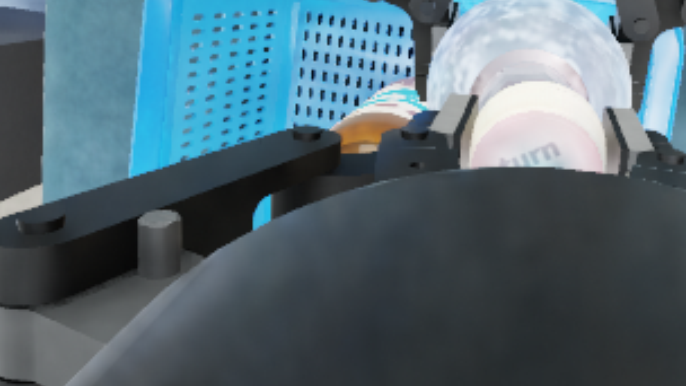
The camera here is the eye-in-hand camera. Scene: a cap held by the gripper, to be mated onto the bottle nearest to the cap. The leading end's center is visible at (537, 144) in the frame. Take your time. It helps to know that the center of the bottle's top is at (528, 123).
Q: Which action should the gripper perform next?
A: Tilt the cap's tail end 8.8 degrees up in the image, pivoting on its leading end. Move the cap 2.2 mm left and 4.0 mm up in the image. Then guide it straight on.
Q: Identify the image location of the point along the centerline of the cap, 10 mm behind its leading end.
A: (537, 161)
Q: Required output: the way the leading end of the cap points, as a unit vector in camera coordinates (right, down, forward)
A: [0.06, -0.28, 0.96]
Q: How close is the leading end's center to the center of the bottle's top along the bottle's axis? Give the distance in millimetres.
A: Unclear when looking along the axis: roughly 0 to 13 mm. A look from the side would settle it.
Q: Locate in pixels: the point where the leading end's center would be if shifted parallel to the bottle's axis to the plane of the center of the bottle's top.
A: (537, 139)
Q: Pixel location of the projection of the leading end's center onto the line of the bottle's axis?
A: (528, 127)
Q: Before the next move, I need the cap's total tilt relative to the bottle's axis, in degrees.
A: 8.9 degrees
